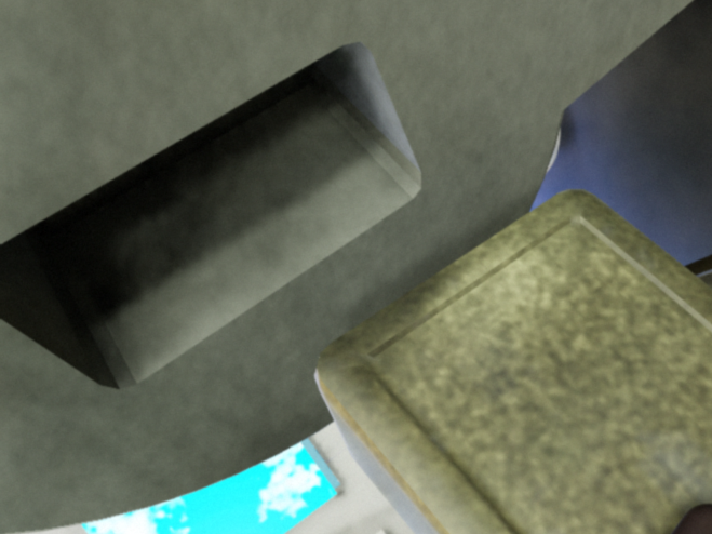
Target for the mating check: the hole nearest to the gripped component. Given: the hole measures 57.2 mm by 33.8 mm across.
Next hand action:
Swing the gripped component's back end 3.5° toward the viewer, pivoting on its leading end. Twist it 8.1° anticlockwise, as seen from its back end. Move the gripped component 1.82 cm to the left and 2.79 cm toward the viewer. Then guide it straight in.
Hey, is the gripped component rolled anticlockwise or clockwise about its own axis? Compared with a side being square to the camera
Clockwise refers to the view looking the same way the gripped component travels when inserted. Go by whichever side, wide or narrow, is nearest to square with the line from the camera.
clockwise
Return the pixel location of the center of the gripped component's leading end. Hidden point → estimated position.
(458, 307)
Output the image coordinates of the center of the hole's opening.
(234, 224)
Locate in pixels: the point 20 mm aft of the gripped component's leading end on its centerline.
(535, 390)
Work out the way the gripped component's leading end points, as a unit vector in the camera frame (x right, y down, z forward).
[-0.65, -0.62, 0.43]
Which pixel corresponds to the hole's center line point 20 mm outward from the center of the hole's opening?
(300, 315)
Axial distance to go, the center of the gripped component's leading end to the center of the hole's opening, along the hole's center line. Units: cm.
1.71 cm
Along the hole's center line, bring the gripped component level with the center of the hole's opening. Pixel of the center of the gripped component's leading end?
(404, 245)
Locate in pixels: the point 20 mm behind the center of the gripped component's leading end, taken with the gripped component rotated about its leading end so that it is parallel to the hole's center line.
(532, 389)
